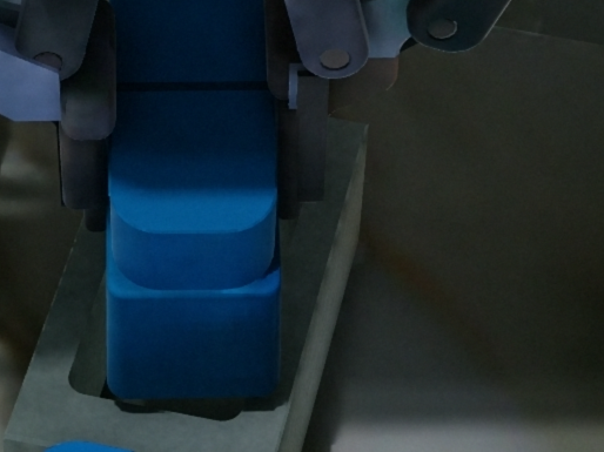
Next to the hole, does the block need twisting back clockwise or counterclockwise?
clockwise
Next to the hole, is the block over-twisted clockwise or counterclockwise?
counterclockwise
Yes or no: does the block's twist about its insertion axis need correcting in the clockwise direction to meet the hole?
Yes
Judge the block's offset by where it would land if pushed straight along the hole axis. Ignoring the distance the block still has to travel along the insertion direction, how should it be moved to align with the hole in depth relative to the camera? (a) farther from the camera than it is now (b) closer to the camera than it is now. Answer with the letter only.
a
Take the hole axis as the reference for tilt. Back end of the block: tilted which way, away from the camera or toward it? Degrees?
Toward the camera, 9°
